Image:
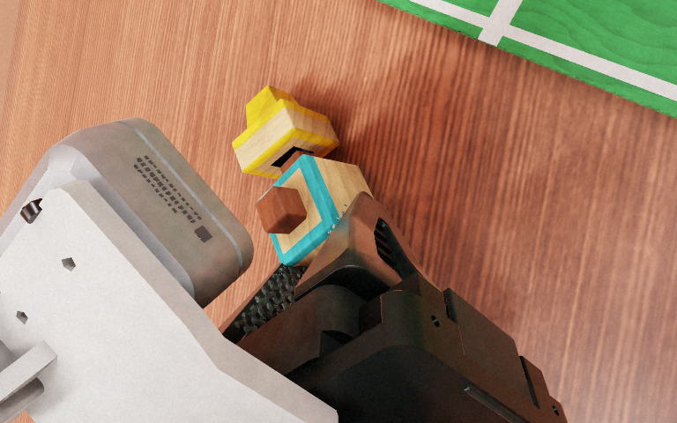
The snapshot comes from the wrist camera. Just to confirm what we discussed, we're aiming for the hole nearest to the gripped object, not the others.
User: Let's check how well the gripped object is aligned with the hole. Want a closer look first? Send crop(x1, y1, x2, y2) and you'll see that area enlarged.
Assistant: crop(230, 90, 380, 240)
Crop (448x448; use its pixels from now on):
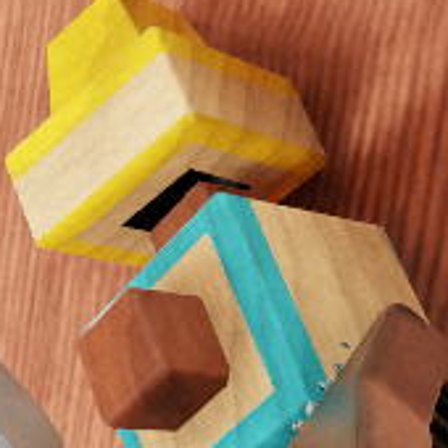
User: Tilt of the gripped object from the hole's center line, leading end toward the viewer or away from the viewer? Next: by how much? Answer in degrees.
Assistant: 5 deg away
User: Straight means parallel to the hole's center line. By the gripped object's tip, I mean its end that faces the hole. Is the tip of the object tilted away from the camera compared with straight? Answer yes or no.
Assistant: yes
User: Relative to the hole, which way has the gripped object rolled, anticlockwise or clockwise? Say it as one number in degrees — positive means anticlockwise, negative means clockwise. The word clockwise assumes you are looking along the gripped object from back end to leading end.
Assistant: +7
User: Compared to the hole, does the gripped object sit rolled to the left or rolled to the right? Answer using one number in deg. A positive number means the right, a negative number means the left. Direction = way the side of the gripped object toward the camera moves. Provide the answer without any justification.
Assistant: -7
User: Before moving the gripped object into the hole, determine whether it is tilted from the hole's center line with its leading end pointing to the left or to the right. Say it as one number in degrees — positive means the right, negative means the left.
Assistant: 0
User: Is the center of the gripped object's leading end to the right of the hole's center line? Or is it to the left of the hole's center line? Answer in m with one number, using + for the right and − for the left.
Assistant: +0.002
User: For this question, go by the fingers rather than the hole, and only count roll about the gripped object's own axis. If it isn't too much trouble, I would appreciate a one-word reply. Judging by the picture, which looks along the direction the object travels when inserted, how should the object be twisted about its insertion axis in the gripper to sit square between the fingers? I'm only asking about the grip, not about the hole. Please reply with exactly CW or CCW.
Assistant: CW
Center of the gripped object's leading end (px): (204, 210)
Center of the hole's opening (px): (187, 206)
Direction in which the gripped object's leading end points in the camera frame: [-0.37, -0.83, 0.42]
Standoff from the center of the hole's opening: 0.002 m
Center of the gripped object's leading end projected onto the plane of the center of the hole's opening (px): (200, 200)
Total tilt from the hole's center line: 5 deg
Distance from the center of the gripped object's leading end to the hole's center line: 0.002 m
